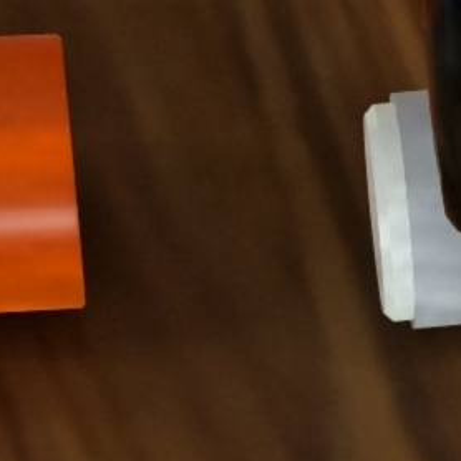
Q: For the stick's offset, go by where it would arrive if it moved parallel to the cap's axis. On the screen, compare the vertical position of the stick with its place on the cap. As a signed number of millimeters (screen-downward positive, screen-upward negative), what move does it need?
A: -6.0 mm

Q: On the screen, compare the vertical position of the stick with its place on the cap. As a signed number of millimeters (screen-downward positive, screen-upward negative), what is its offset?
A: +6.0 mm

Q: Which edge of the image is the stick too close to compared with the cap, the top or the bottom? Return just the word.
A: bottom

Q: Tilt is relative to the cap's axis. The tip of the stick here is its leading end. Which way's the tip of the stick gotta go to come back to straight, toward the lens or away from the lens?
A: Toward

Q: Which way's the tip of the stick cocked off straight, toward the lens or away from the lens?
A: Away

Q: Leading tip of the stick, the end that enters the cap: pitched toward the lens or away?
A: Away

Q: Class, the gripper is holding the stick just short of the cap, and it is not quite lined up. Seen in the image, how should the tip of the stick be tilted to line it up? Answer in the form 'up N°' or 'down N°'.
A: up 2°
